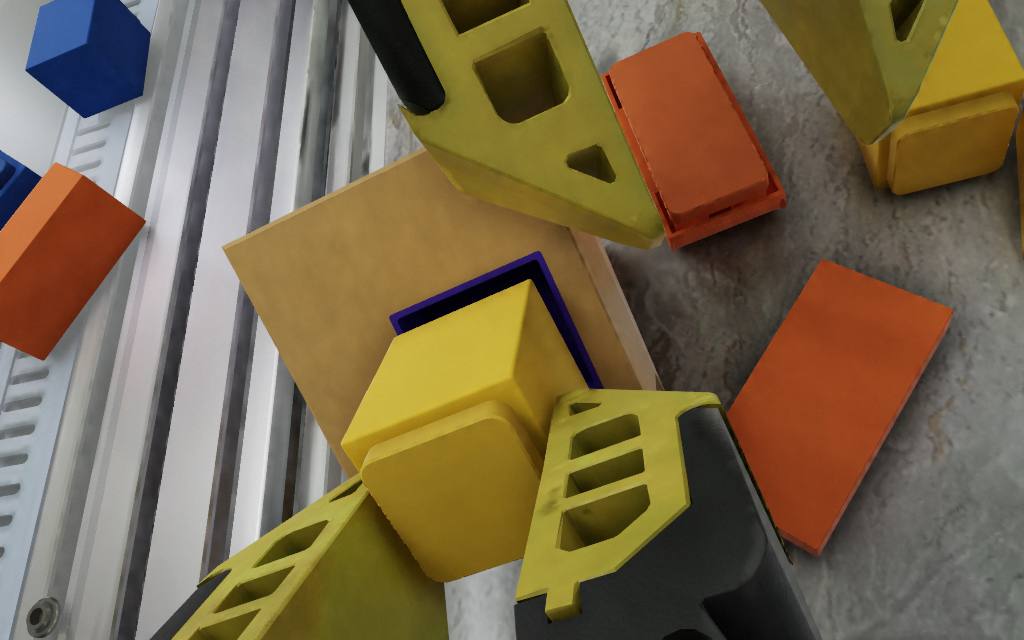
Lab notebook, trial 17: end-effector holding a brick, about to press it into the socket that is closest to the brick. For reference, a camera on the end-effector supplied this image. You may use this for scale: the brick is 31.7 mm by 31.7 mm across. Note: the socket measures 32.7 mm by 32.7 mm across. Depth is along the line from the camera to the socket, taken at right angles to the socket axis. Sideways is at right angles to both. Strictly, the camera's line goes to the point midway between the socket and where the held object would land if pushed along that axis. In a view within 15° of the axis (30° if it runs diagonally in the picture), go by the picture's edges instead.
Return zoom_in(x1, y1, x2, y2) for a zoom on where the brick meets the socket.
zoom_in(340, 140, 700, 500)
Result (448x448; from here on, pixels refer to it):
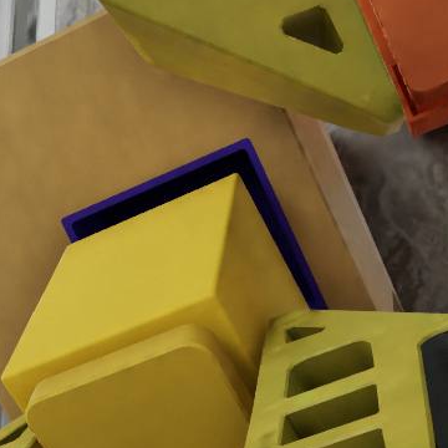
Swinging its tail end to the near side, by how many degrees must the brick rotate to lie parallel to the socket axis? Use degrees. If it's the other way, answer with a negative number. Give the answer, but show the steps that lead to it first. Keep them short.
If it were straight, the brick would be seen about 22° from end-on
It's seen about 30° from end-on
Its tail end leans 30 - 22 = 8° to the far side, so its leading end points to the near side
So: +8
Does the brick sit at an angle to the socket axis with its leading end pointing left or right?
left
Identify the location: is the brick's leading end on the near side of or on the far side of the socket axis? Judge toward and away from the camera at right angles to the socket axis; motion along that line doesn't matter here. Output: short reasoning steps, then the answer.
Leading end at (194, 289), socket at (197, 273)
Gap along the axis ≈ 3.0 mm
Pushed straight in, it lands at (197, 283)
Its miss has a component of 8.6 px to the far side
Scale that way ≈ 5.55 px/mm
Offset = 8.6 / 5.55 = 1.5 mm
So: far side
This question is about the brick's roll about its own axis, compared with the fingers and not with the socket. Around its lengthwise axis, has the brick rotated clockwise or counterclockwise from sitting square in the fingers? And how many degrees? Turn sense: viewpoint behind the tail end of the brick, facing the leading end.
counterclockwise, 1 degree
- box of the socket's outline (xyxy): [70, 147, 326, 388]
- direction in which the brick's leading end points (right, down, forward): [0.10, -0.43, 0.90]
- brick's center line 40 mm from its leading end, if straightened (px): (142, 395)
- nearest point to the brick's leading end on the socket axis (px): (194, 279)
